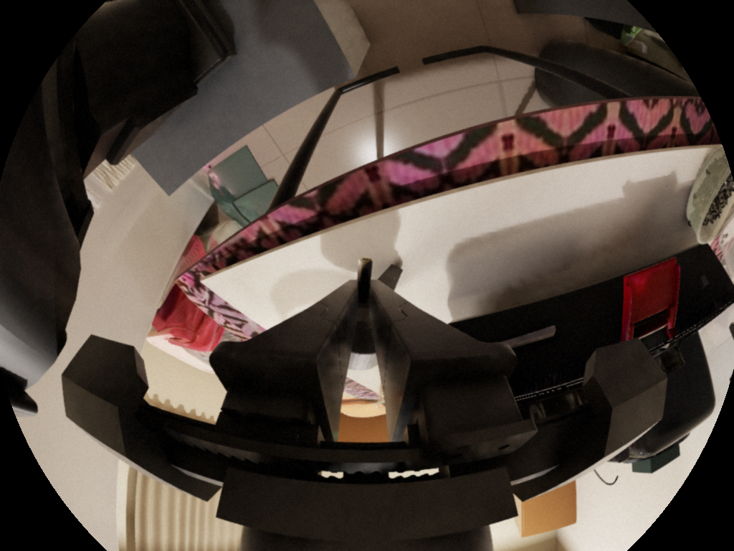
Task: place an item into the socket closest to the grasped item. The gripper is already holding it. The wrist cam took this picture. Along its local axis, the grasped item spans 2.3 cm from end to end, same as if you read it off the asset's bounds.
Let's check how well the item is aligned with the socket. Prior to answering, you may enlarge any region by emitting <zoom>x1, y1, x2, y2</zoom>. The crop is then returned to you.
<zoom>320, 240, 420, 340</zoom>
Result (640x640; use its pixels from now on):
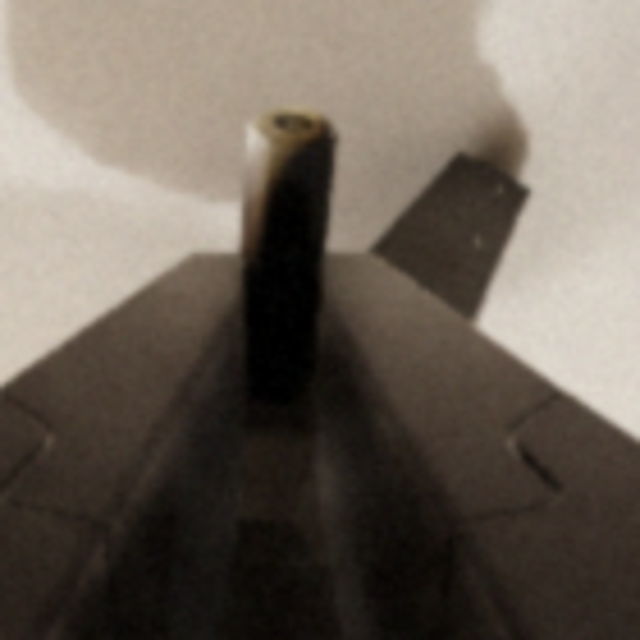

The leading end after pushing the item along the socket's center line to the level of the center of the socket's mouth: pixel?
(261, 426)

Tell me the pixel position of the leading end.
(271, 386)

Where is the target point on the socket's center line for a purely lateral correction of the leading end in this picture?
(289, 457)

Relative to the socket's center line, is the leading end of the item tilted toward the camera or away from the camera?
toward

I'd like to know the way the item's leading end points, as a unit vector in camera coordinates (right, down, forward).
[-0.08, 0.85, 0.51]

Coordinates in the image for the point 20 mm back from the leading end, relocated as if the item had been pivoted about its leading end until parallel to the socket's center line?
(307, 230)

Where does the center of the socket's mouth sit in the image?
(279, 495)

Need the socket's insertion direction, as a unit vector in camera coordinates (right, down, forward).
[-0.14, 0.61, 0.78]

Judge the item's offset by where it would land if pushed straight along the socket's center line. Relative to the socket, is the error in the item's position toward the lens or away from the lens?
Away from the lens

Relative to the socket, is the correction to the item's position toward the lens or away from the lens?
Toward the lens

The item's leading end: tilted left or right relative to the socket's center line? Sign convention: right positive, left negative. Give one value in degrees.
7
